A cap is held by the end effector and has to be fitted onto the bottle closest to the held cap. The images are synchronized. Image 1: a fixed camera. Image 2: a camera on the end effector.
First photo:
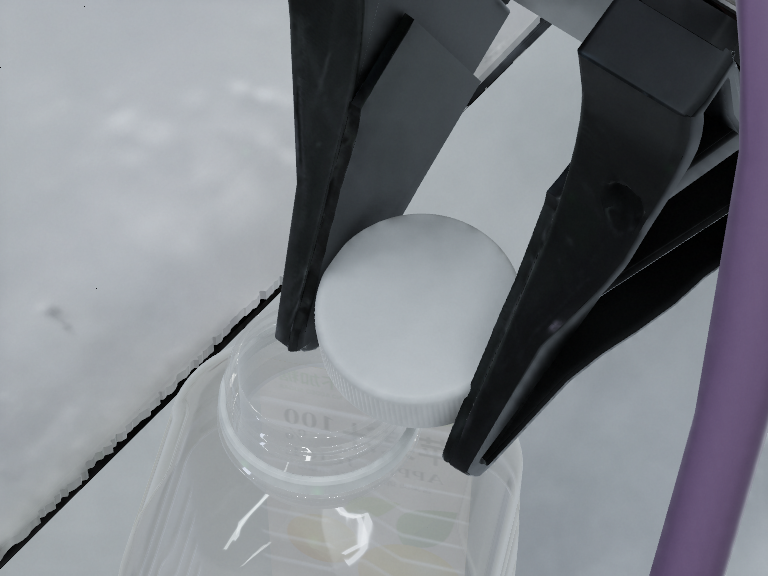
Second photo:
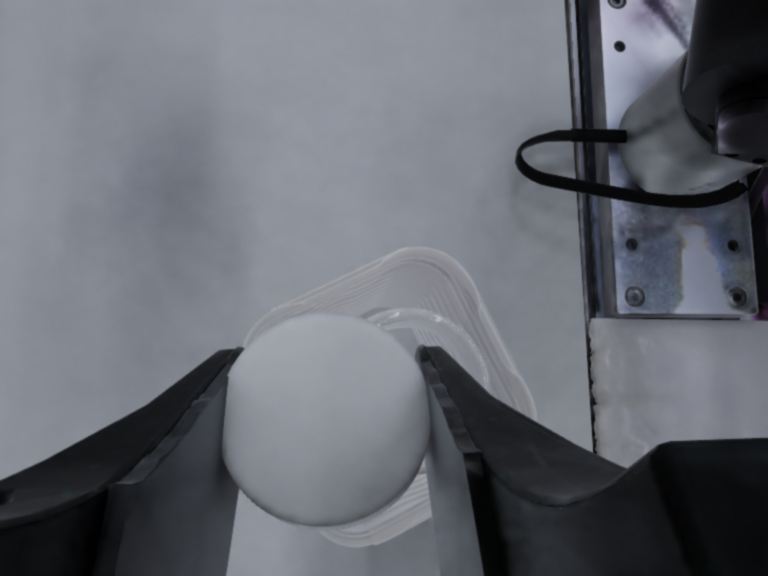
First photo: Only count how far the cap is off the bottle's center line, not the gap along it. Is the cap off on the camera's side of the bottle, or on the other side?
the camera's side

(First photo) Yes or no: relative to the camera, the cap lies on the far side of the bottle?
No

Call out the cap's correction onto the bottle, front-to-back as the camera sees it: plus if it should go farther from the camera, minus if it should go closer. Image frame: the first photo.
+7.3 mm

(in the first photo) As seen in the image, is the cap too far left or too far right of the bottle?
Too far right

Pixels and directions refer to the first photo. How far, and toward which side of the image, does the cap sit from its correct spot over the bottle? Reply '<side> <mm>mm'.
right 20.1mm

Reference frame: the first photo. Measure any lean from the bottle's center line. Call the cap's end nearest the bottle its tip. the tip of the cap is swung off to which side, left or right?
right

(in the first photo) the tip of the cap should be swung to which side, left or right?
left

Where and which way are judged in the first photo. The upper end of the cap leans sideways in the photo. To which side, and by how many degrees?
Left, 4.7°

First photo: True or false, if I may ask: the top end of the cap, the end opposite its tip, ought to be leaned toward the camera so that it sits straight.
False

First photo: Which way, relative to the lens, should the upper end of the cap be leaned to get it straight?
Away from the lens
